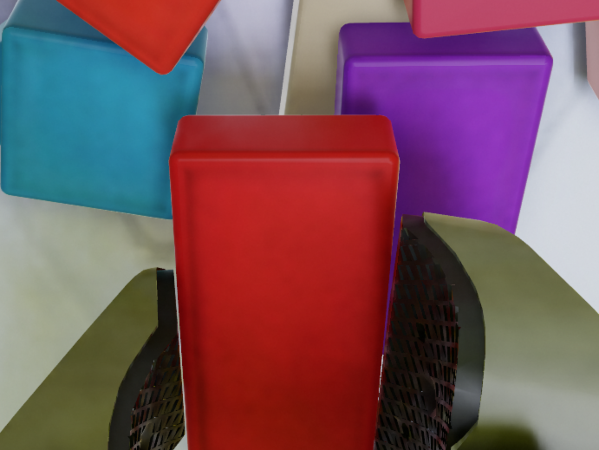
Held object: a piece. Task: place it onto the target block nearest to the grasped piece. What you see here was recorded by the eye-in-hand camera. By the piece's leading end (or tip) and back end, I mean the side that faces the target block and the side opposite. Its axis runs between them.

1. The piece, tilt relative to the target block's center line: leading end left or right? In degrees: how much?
0 degrees
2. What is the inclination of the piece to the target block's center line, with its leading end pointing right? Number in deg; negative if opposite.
0
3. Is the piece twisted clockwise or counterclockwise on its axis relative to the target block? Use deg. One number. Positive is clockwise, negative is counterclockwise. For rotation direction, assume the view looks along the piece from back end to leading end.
0
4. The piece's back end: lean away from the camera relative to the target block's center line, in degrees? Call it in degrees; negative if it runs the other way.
-6
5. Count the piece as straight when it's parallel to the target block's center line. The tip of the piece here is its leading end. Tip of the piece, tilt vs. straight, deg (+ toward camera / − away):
-6°
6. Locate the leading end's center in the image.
(281, 290)
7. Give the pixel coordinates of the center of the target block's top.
(425, 227)
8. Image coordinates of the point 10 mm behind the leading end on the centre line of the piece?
(281, 329)
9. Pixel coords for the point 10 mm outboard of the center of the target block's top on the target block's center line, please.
(434, 267)
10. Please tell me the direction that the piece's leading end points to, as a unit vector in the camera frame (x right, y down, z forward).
[0.07, -0.54, 0.84]
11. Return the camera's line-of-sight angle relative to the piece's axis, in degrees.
35
